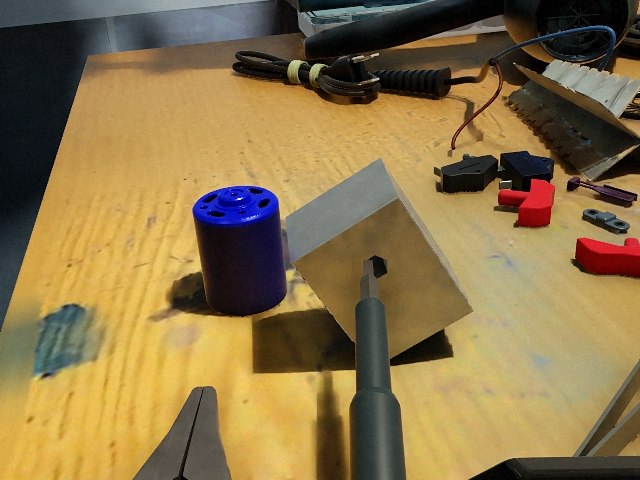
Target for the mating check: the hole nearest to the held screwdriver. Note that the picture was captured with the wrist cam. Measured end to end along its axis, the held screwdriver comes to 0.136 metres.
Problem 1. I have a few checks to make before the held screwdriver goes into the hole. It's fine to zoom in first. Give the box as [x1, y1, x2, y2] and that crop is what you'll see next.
[290, 210, 440, 360]
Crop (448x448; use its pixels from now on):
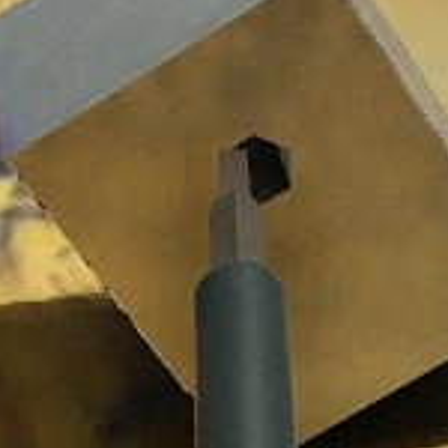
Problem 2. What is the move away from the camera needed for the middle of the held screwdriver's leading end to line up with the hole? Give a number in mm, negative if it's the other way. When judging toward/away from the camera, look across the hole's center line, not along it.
+3.8
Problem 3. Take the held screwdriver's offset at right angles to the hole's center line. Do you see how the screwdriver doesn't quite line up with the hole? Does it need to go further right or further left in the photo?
It needs to go further right.
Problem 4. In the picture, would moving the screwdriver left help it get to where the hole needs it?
No
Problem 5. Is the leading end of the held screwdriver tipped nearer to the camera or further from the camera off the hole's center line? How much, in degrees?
Nearer, 7°
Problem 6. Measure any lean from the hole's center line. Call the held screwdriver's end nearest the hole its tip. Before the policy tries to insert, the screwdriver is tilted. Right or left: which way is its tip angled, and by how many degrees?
Right, 9 degrees
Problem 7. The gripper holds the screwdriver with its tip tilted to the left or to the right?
The tip is tilted to the right.
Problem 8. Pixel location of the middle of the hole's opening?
[255, 171]
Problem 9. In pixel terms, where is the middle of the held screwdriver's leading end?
[232, 151]
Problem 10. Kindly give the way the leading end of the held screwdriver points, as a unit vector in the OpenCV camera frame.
[0.02, -0.60, 0.80]
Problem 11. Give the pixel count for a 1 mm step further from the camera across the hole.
9.9
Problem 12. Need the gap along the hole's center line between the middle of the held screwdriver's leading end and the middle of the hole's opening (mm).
2.2 mm
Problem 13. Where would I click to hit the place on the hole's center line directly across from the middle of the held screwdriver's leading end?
[259, 184]
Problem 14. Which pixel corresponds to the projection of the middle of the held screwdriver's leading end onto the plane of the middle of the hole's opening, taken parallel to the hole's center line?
[228, 139]
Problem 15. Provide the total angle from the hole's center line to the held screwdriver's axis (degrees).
11°
